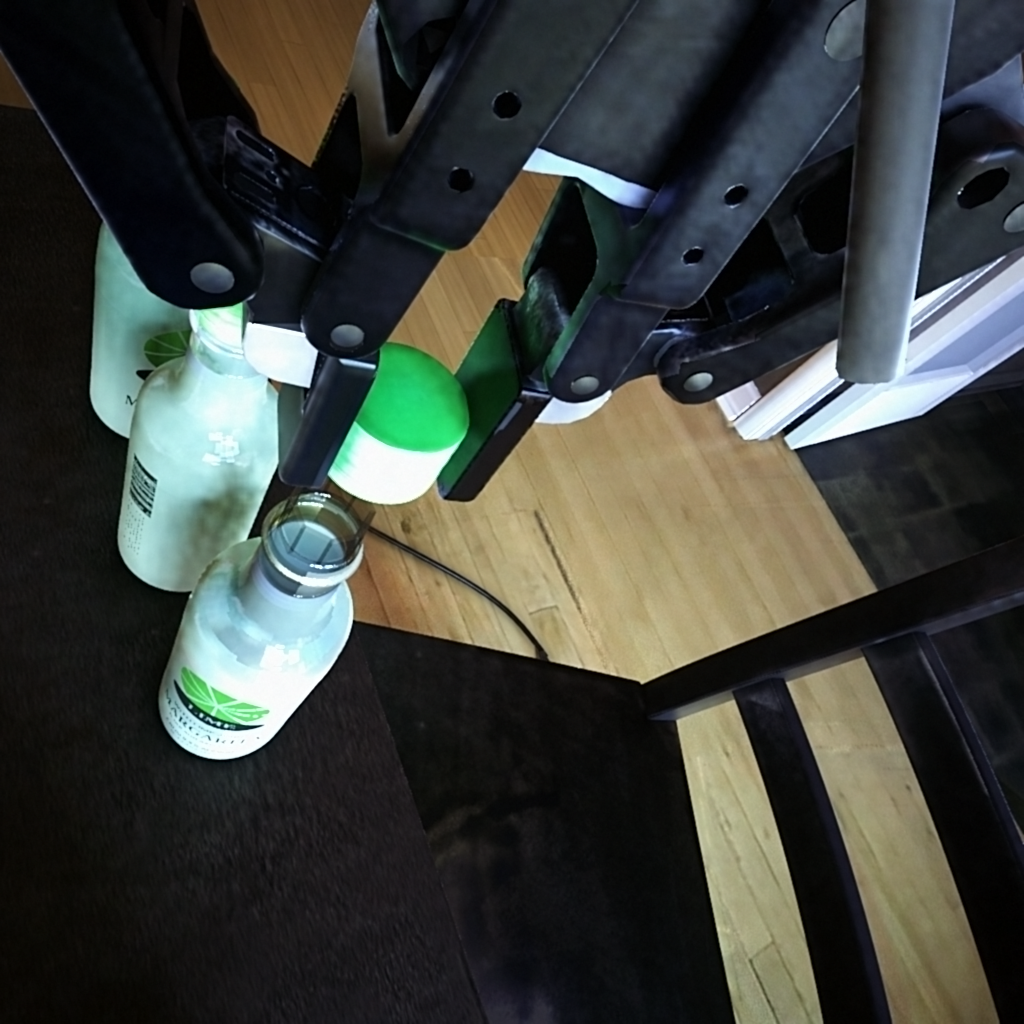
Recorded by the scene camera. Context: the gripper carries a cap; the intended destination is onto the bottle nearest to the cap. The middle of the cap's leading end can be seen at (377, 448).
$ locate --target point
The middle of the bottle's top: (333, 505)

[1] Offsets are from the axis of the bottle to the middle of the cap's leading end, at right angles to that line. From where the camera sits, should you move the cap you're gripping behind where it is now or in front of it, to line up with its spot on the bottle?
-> Behind
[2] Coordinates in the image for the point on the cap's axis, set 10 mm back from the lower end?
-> (393, 419)
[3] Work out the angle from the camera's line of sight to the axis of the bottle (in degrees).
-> 33.5
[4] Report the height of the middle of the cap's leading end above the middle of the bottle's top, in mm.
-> 31.9
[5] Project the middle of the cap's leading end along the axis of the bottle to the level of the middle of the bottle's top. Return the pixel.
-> (333, 523)
